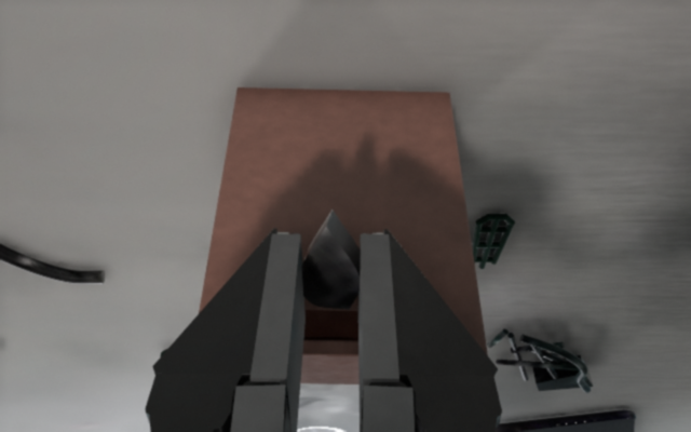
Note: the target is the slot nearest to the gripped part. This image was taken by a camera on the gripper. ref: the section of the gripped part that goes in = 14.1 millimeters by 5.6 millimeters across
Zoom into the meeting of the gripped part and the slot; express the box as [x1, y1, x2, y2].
[250, 220, 420, 390]
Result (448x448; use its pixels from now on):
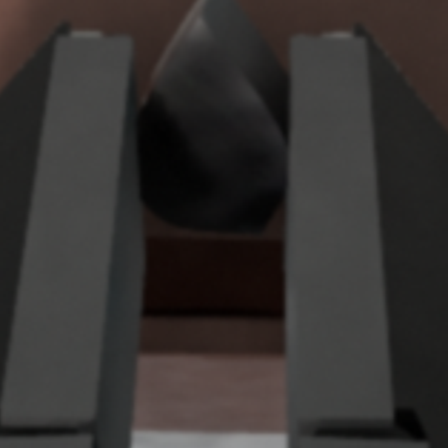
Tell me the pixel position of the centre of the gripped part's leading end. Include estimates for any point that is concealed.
(212, 210)
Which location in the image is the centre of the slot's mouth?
(207, 277)
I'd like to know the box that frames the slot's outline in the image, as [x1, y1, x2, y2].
[115, 236, 297, 319]
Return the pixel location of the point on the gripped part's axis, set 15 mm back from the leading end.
(215, 88)
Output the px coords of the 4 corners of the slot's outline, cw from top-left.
(120, 236), (296, 239), (297, 319), (115, 316)
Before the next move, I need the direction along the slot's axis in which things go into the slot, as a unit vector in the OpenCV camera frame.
[-0.02, 0.60, 0.80]
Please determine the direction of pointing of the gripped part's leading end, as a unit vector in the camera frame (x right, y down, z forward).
[-0.03, 0.76, 0.65]
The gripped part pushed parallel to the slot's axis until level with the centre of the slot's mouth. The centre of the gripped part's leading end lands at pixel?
(212, 273)
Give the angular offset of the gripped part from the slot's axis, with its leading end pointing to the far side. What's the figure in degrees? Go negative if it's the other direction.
-12
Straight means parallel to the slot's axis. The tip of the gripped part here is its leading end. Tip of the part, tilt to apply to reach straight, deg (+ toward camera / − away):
-12°
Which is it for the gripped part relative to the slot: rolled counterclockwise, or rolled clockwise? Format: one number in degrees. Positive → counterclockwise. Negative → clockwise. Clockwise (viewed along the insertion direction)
-12
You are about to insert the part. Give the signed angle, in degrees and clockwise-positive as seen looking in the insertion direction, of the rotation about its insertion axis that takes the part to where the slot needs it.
-12°
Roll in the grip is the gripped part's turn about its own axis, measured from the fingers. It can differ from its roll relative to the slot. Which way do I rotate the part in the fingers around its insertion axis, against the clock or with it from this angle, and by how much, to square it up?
Against the clock, 11°
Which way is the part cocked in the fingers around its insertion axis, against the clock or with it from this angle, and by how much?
With the clock, 11°
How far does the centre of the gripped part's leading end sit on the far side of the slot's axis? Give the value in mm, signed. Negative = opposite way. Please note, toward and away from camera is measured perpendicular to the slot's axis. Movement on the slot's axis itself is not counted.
0
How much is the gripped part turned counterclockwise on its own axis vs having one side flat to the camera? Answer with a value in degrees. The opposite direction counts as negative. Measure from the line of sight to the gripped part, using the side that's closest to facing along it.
-12
